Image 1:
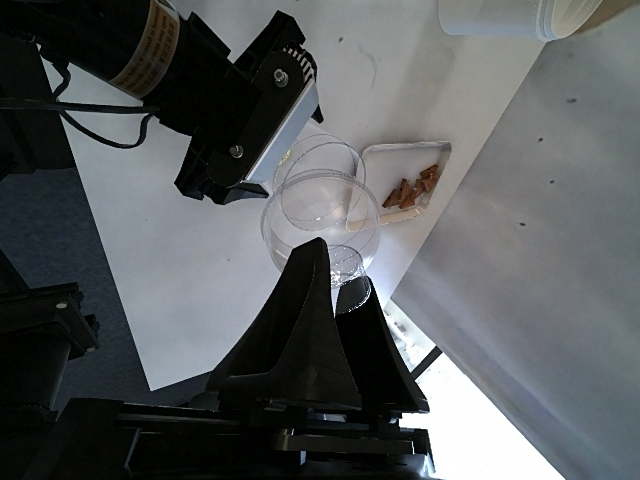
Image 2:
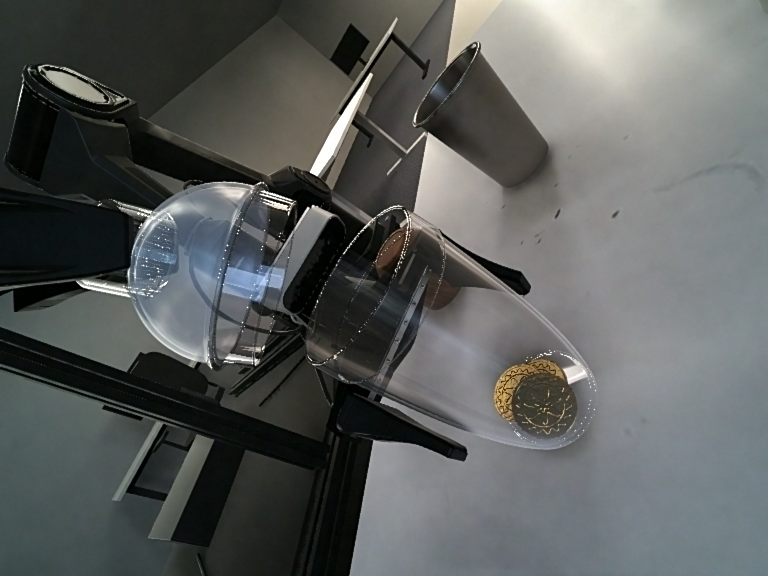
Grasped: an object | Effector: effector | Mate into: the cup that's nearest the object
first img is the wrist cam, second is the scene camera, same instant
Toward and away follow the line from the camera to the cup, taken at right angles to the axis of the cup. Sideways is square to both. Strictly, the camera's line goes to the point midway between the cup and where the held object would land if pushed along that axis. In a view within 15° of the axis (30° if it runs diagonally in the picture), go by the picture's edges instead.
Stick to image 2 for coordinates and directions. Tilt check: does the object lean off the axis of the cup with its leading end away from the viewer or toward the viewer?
toward

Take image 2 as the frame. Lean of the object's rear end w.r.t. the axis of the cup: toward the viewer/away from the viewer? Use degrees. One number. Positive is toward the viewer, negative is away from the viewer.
-11.7

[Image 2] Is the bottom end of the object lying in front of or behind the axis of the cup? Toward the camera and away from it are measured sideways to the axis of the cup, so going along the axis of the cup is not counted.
behind

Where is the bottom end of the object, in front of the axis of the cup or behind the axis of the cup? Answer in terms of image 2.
behind

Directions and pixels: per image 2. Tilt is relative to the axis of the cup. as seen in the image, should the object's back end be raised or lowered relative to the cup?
it should be raised.

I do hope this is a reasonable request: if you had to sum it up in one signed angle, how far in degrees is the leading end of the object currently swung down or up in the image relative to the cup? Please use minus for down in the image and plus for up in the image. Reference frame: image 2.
+16.5°

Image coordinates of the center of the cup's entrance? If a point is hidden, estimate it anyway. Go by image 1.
(326, 191)

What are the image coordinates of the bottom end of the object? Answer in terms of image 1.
(318, 216)

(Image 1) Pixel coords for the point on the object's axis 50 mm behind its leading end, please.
(328, 263)

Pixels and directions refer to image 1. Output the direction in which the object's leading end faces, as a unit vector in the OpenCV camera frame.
[-0.13, -0.67, 0.73]

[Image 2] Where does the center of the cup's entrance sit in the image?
(351, 281)

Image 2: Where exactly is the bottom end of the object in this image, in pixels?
(277, 284)

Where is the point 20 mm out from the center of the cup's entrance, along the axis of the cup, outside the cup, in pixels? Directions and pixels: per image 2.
(315, 259)

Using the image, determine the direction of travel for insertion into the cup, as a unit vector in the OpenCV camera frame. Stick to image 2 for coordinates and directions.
[0.79, 0.48, 0.39]

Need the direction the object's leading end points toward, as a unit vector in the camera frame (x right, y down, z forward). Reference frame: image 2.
[0.95, 0.23, 0.21]

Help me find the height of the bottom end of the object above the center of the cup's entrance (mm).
27.2 mm

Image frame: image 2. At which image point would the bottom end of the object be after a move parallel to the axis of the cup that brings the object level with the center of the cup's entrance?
(326, 310)

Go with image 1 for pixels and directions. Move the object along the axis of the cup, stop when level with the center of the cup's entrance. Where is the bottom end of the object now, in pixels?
(304, 199)

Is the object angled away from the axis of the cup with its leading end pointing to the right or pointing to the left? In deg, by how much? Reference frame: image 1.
right, 16.6 degrees

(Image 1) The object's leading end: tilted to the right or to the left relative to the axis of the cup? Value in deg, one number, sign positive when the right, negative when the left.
16.6
